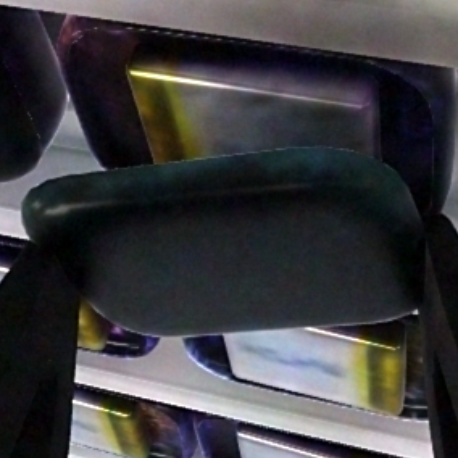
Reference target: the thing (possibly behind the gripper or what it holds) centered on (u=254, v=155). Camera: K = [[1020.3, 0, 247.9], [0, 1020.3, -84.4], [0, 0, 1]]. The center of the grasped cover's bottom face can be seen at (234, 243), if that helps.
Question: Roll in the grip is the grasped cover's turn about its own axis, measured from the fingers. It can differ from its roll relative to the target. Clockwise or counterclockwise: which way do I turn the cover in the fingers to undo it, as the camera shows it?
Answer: clockwise

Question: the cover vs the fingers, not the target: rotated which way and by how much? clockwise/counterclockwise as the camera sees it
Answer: counterclockwise, 14.9°

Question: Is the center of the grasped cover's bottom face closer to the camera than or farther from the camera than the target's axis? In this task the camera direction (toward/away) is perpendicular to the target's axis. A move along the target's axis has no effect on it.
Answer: farther

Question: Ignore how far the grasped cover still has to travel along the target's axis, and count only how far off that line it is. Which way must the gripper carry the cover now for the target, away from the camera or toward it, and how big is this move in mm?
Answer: Toward the camera, 8.5 mm.

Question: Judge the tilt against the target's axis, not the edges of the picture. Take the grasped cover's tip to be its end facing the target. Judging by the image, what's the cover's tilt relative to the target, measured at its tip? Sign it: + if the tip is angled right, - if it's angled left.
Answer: -10.4°

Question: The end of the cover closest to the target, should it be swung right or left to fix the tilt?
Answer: It should be swung right.

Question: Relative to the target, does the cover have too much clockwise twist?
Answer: No.

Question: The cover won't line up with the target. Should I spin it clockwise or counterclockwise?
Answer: Spin it 11.6° clockwise.

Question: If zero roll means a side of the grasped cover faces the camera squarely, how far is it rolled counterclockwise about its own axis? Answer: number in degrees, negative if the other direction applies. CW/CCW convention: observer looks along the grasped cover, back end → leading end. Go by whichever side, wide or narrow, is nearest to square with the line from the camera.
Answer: 20.8

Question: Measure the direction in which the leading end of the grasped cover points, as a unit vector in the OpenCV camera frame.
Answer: [0.06, -0.71, 0.70]

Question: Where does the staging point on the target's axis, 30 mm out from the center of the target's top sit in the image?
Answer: (183, 408)

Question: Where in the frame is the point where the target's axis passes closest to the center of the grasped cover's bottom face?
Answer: (239, 209)

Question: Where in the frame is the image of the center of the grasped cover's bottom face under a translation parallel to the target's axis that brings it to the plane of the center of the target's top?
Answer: (249, 191)
